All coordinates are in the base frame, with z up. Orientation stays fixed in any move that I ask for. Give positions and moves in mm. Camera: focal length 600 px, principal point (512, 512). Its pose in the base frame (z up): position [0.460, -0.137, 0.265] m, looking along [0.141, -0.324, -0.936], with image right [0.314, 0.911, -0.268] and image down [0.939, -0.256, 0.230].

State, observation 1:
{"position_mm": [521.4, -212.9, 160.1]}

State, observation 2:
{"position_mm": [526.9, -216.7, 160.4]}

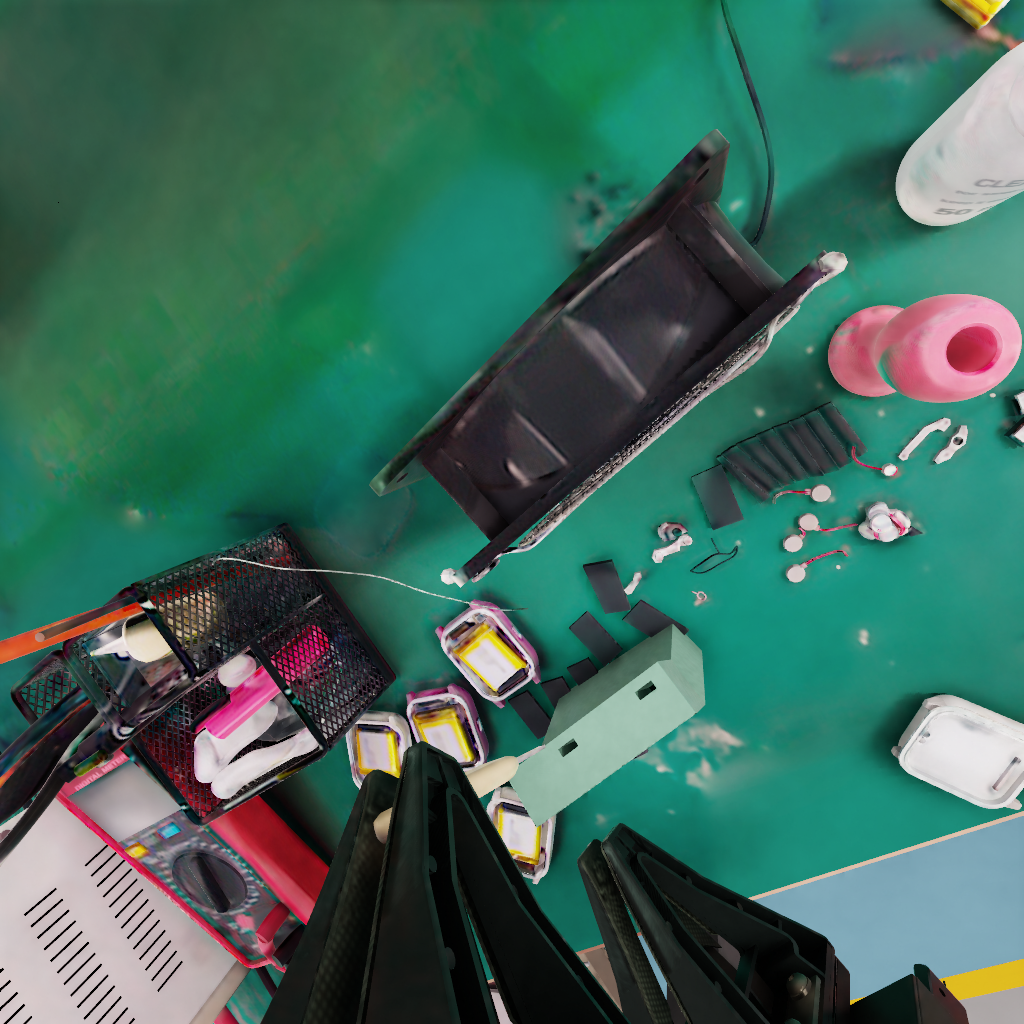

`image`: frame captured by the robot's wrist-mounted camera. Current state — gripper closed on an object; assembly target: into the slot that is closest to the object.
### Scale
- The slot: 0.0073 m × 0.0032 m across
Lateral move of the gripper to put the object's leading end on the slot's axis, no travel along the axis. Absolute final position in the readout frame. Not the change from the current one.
[529.3, -211.7, 161.5]
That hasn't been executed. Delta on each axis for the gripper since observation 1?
[5.5, -3.8, 0.3]
